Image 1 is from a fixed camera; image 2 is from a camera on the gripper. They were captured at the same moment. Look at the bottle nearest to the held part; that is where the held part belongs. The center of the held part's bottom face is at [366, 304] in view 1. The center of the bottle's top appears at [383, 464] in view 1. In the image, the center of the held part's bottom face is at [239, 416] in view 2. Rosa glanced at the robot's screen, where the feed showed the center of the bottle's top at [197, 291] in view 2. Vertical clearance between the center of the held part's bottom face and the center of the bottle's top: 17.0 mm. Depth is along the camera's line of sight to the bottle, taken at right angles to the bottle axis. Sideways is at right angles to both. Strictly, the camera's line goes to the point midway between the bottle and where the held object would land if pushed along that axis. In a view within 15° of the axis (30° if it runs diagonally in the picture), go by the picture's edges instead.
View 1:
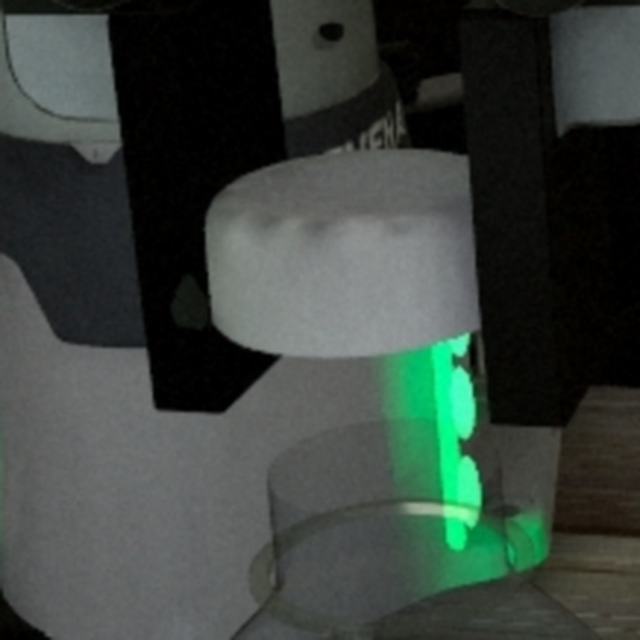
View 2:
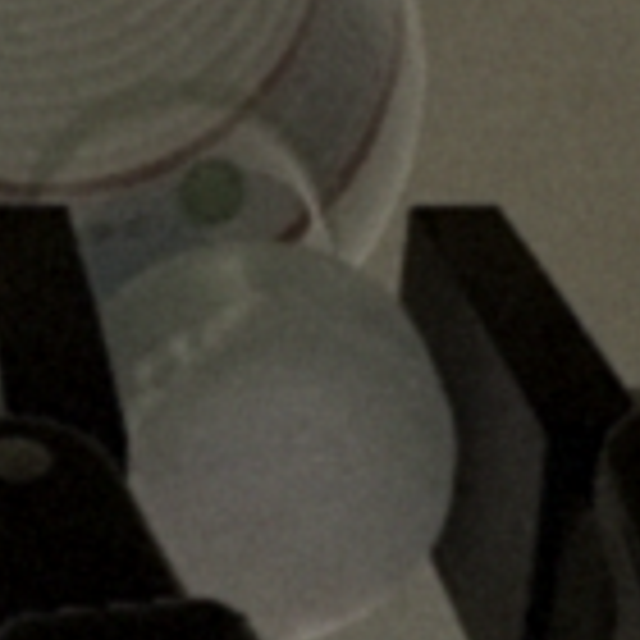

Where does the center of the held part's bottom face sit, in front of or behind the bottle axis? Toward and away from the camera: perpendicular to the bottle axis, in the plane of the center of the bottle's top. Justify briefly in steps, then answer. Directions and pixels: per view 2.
View 2: leading end at [239, 416], bottle at [197, 291]
View 1: leading end at [366, 304], bottle at [383, 464]
Let g be the gap along the axis, d the offset away from view 2's camera, and s the offset to the right in view 2
s ≈ -0.3 mm
In view 2 it looks 9.6 mm out along the axis: 0.46 g + 0.89 d = 9.6
In view 1 it looks 14.8 mm out along the axis: 0.91 g - 0.41 d + 0.01 s = 14.8
Solving: g = 17.1 mm, d = 1.9 mm
So: behind

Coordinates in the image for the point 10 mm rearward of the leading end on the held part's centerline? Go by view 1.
[357, 201]

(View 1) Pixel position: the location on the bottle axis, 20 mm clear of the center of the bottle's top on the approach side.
[366, 267]

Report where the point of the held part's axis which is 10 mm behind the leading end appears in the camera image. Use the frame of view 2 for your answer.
[263, 484]

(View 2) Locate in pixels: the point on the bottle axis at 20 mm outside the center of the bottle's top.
[242, 413]

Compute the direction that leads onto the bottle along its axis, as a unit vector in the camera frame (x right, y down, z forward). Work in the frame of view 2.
[-0.03, -0.34, 0.94]

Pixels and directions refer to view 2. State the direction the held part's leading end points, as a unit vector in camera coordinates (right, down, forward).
[-0.02, -0.34, 0.94]

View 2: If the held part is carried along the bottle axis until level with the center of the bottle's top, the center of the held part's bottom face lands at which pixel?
[201, 312]

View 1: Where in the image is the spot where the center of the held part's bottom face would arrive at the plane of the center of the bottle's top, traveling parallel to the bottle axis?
[381, 473]
